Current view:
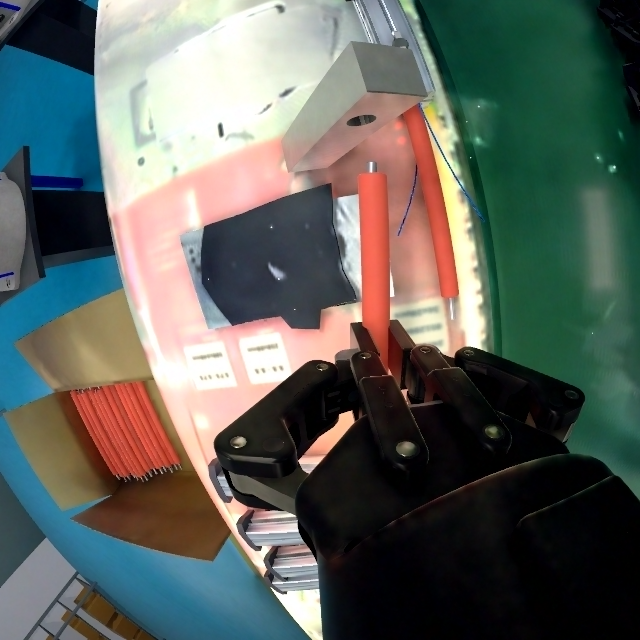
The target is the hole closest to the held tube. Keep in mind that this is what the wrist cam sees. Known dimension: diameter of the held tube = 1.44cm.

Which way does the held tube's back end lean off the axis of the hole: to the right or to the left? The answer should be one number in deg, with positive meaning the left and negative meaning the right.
10
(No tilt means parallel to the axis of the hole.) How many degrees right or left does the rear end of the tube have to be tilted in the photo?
10° right.
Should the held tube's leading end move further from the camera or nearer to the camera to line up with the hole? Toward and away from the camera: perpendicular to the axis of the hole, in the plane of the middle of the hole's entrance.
Nearer
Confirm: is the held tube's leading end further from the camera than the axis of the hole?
Yes
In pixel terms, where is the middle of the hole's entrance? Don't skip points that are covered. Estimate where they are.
x=361, y=120
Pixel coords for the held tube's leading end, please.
x=371, y=162
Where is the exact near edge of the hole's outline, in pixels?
x=360, y=115
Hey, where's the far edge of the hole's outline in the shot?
x=362, y=125
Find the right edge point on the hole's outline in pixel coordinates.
x=376, y=117
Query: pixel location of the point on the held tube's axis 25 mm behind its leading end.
x=373, y=210
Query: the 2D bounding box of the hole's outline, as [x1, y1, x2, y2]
[346, 114, 376, 126]
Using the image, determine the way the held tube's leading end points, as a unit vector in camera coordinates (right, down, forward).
[-0.05, -0.96, -0.28]
